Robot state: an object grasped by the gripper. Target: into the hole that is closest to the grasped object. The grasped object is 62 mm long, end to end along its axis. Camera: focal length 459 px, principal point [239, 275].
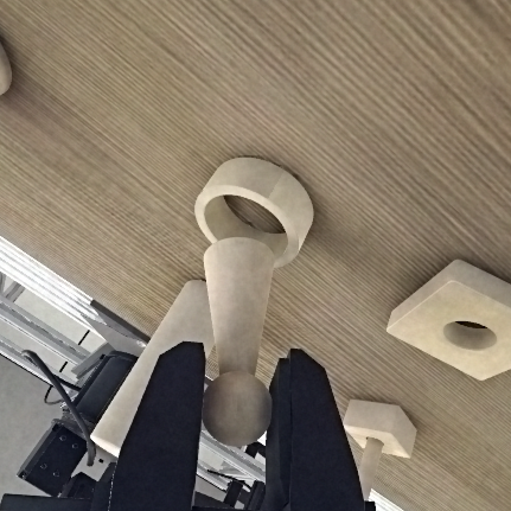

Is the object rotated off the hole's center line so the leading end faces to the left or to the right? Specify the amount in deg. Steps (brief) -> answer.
Leading end at [239, 259]
50 mm back along its center line: [236, 400]
If it were straight, that would be at [166, 387]
The difference has a component of 66.3 px to the right
At about 3.55 px/mm, that's 66.3 / 3.55 = 18.7 mm
Its rear end leans asin(18.7 / 50) = 22° that way, so its leading end points to the left
Answer: 22 degrees left

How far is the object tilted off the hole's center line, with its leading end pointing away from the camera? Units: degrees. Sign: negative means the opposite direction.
10

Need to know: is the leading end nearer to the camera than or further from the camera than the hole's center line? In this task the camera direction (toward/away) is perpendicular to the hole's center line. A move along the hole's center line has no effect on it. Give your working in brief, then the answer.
Leading end at [239, 259], hole at [244, 230]
Gap along the axis ≈ 13.0 mm
Pushed straight in, it lands at [254, 233]
Its miss has a component of 2.7 px nearer to the camera
Scale that way ≈ 1.67 px/mm
Offset = 2.7 / 1.67 = 1.6 mm
Answer: Nearer

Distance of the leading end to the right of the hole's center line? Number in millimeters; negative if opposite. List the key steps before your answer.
Leading end at [239, 259], hole at [244, 230]
Gap along the axis ≈ 13.0 mm
Pushed straight in, it lands at [254, 233]
Its miss has a component of 9.4 px to the right
Scale that way ≈ 2.79 px/mm
Offset = 9.4 / 2.79 = 3.4 mm
Answer: 3.4
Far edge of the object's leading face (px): [229, 279]
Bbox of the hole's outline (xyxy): [204, 195, 287, 261]
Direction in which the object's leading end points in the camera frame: [0.01, -0.80, 0.60]
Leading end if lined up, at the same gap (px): [229, 257]
